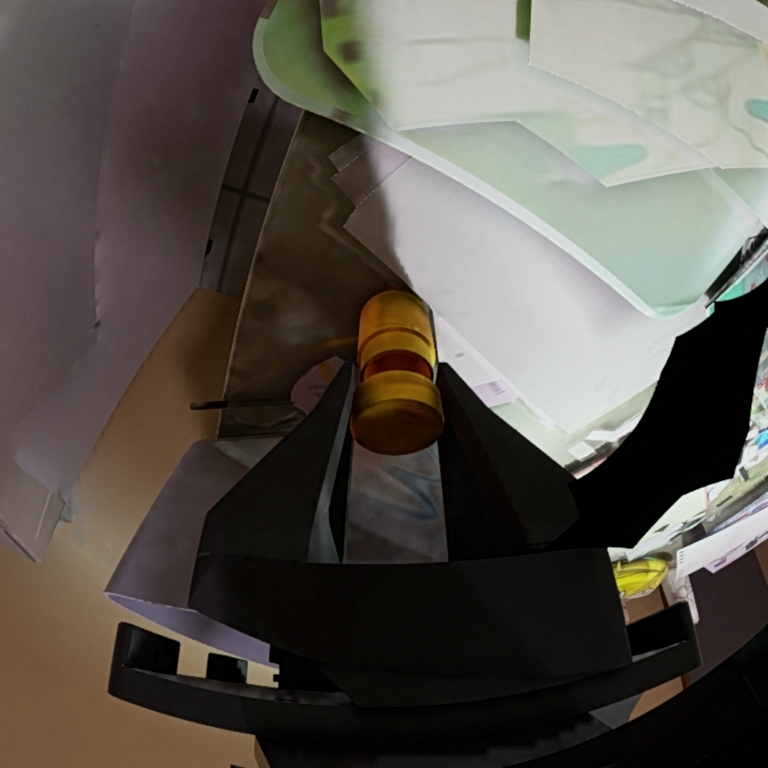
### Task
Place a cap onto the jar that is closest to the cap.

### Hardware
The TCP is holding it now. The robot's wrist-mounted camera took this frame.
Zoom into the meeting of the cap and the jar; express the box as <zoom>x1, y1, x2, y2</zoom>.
<zoom>340, 320, 490, 470</zoom>
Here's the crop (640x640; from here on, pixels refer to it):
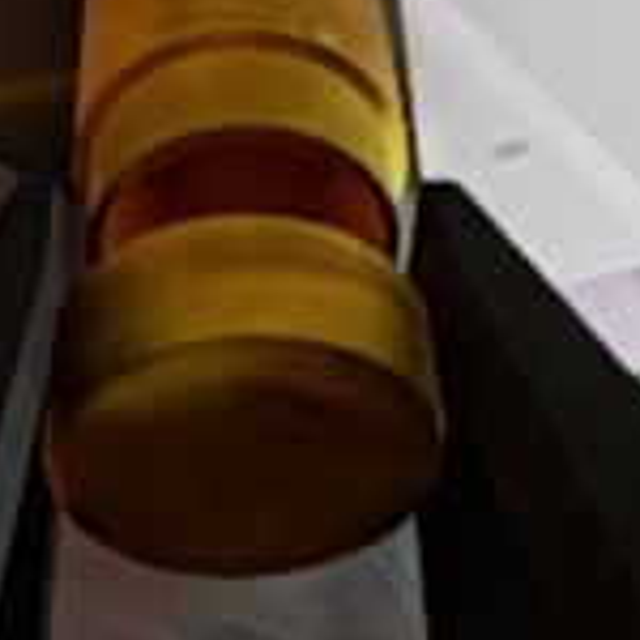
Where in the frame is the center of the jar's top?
[244, 249]
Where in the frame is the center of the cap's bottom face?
[239, 353]
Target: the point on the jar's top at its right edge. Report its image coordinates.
[403, 243]
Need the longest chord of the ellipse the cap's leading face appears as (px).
380
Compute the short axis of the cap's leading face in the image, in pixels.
253
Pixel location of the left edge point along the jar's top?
[85, 256]
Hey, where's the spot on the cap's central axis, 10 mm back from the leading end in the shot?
[245, 459]
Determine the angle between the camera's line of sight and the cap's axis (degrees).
48
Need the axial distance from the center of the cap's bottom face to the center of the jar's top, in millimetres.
8.8
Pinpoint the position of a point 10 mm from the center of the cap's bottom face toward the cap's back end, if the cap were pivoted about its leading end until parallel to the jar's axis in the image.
[243, 454]
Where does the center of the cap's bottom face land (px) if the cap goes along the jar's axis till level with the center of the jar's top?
[236, 274]
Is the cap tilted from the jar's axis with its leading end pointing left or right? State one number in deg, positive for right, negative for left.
-1
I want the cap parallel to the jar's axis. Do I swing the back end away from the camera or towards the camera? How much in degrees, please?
3° towards
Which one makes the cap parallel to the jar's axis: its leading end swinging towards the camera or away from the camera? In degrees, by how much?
3° away
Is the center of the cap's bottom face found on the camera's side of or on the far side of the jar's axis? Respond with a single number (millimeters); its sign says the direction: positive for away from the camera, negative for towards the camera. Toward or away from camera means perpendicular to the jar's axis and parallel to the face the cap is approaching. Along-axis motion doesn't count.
2.6
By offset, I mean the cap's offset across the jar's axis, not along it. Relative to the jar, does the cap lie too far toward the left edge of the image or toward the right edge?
It lies too far toward the left edge.
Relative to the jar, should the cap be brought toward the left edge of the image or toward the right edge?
It should be brought toward the right edge.
